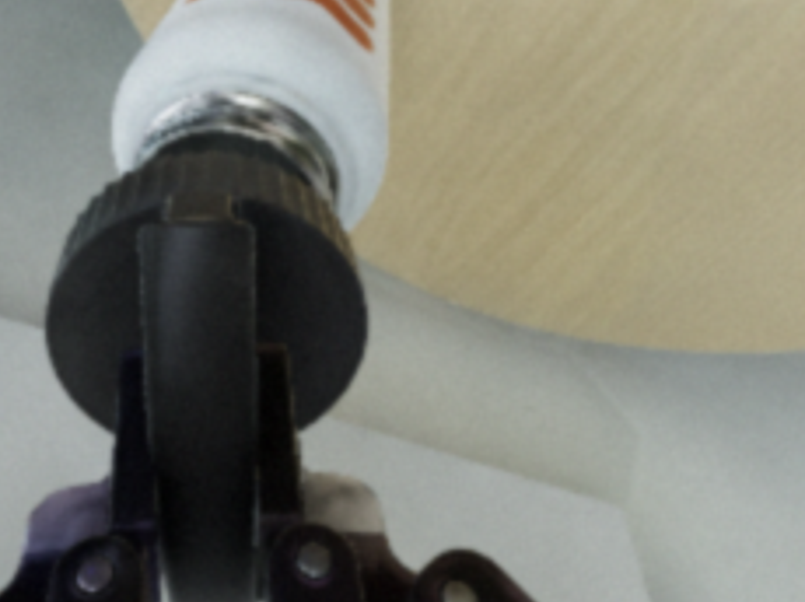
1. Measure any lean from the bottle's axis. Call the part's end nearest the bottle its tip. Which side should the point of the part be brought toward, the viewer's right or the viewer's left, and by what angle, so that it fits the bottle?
The viewer's right, 9°

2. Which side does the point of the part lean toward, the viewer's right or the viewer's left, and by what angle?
The viewer's left, 9°

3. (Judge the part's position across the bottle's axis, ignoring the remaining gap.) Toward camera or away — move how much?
9.5 mm away from the camera.

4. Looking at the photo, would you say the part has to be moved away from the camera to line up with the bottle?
Yes

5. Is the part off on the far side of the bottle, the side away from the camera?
No

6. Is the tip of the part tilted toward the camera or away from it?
away

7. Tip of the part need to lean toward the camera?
Yes

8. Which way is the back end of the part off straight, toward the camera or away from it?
Toward the camera, by 10°.
